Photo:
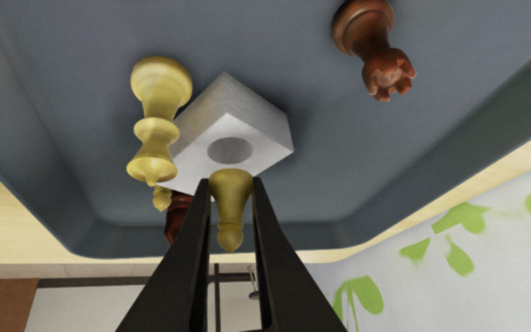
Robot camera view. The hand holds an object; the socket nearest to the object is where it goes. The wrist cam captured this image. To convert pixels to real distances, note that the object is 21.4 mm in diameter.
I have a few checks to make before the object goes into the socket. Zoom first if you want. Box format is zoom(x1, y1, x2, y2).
zoom(150, 110, 350, 310)
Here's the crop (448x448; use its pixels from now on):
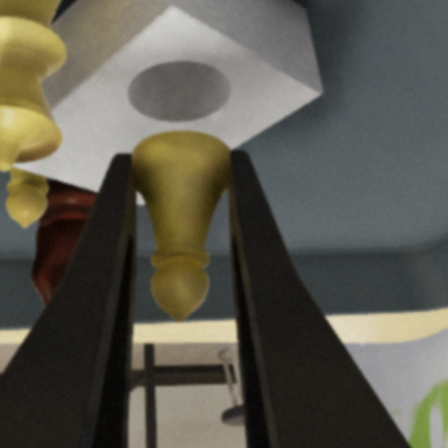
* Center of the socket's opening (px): (179, 93)
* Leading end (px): (182, 157)
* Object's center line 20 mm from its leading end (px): (180, 246)
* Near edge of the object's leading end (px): (180, 128)
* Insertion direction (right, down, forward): [-0.12, -0.83, 0.54]
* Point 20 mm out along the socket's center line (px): (185, 171)
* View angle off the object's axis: 59°
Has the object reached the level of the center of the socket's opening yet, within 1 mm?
No
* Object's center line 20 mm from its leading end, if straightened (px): (188, 246)
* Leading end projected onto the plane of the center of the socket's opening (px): (178, 93)
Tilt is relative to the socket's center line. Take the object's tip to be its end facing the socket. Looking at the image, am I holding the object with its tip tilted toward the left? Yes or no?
No
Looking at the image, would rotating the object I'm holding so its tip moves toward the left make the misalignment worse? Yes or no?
No
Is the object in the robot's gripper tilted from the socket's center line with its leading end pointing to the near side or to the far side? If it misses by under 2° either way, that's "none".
none
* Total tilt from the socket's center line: 4°
